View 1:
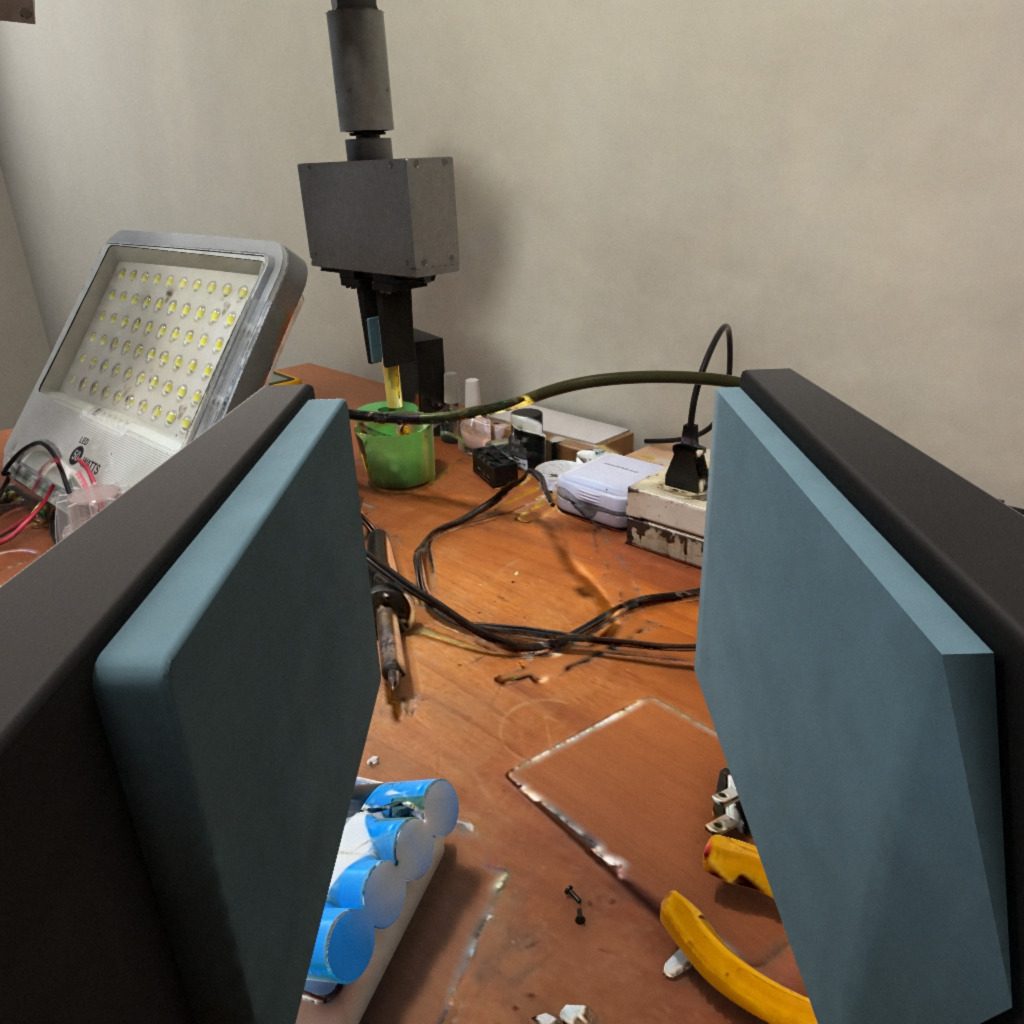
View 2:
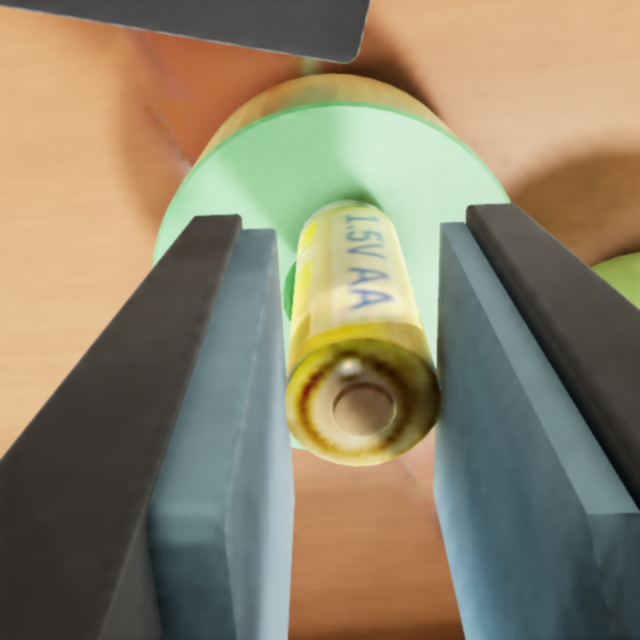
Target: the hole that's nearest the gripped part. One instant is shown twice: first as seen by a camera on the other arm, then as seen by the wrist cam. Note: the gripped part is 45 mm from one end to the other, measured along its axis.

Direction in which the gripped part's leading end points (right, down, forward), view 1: [0.04, 0.91, 0.41]
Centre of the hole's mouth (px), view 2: [339, 295]
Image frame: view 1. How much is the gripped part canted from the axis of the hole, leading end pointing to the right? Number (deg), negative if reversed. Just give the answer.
1.0
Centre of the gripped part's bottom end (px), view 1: [394, 406]
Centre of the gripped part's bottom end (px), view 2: [348, 246]
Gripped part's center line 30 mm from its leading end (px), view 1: [391, 373]
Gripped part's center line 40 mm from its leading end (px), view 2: [362, 383]
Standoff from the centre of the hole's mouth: 1 mm
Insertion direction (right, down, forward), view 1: [0.03, 0.91, 0.41]
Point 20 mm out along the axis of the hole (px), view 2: [346, 355]
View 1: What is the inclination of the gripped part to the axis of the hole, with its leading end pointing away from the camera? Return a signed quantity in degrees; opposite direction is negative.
-0.4
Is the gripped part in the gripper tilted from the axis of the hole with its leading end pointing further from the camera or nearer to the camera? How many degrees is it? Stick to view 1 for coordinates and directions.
Nearer, 0.4°
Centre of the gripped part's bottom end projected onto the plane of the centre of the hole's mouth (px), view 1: [395, 407]
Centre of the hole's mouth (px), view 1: [386, 409]
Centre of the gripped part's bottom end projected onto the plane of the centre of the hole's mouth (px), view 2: [347, 243]
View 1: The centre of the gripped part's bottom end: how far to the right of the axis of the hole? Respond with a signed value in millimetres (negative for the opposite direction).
7
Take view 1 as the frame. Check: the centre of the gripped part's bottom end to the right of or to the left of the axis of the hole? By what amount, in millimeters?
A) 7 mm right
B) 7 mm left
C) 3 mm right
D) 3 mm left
A
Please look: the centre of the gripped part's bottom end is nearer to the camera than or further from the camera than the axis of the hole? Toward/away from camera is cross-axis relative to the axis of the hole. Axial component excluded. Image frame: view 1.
Further
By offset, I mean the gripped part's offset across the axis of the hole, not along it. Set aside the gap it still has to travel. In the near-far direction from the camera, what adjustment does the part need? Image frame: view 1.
Move it nearer the camera.
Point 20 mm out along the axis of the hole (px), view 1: [384, 387]
